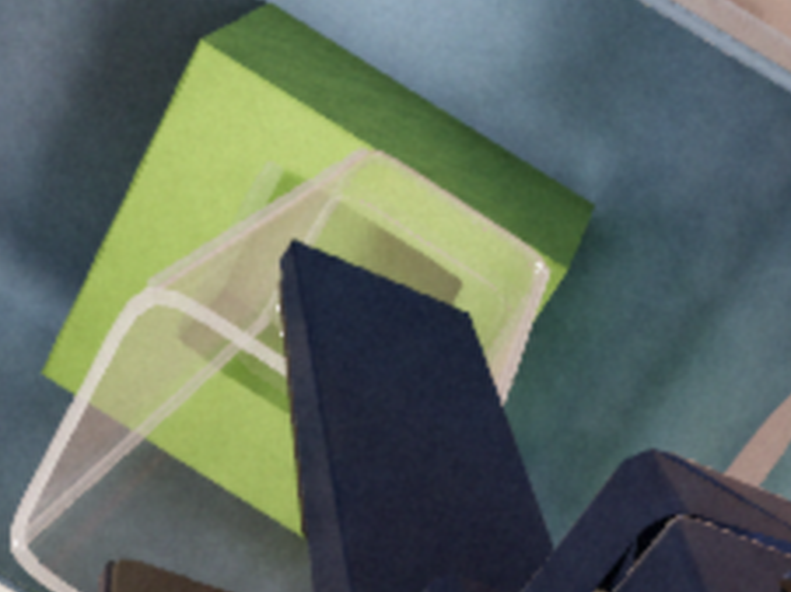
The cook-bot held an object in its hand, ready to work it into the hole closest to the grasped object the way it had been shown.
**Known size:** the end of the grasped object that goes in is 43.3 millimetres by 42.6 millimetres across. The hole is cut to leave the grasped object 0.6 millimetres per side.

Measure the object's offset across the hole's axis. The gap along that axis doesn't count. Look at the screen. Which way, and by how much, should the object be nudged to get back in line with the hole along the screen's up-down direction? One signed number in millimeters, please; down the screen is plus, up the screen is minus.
+9 mm

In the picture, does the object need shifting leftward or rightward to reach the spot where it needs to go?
It needs shifting leftward.

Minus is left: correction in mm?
-20 mm
